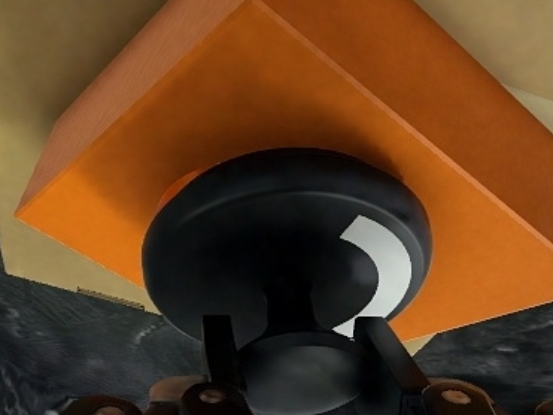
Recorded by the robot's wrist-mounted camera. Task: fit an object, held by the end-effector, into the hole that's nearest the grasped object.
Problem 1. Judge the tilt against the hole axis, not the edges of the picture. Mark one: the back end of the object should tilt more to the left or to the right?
left
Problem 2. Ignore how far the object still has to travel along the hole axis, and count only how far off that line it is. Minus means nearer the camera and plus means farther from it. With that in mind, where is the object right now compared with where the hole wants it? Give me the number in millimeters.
-18 mm
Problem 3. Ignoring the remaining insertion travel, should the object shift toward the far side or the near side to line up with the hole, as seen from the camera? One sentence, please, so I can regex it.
It should shift toward the far side.
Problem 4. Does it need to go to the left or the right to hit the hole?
left
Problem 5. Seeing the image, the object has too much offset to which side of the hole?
The right
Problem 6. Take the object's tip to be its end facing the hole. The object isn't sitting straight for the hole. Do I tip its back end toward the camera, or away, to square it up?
Away
